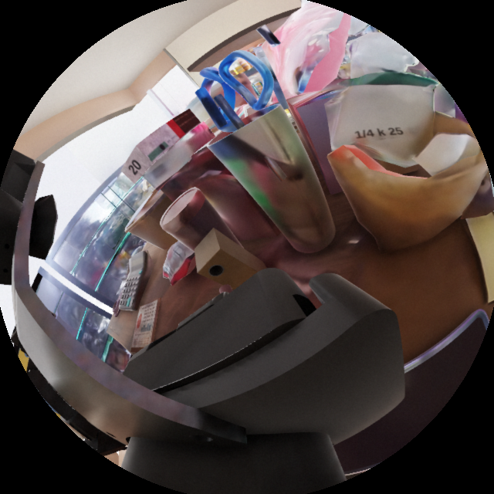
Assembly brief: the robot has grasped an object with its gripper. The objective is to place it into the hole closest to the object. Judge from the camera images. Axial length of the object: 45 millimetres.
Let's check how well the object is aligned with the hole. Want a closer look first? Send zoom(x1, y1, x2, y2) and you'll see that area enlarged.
zoom(160, 230, 260, 330)
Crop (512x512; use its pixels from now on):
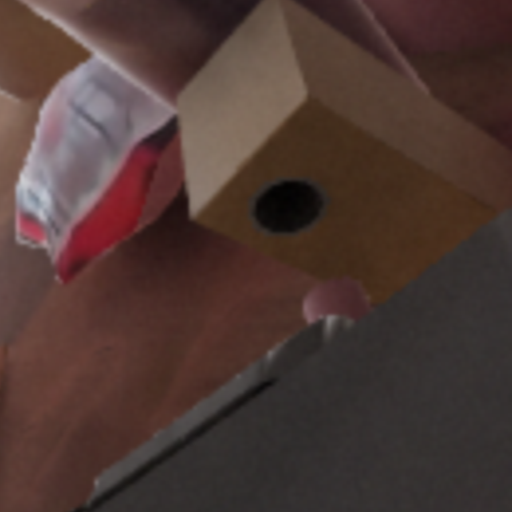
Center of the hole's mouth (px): [288, 207]
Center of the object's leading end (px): [332, 298]
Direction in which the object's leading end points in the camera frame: [-0.41, -0.59, 0.69]
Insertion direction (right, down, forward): [-0.30, -0.57, 0.77]
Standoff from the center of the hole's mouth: 0.0179 m
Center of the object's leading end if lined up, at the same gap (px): [309, 287]
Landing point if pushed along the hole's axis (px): [309, 220]
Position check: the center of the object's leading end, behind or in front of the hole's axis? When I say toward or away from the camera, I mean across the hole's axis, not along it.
Behind
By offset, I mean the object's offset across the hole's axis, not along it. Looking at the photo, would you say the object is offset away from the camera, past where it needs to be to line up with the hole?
Yes
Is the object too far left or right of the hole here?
right
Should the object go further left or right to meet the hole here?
left
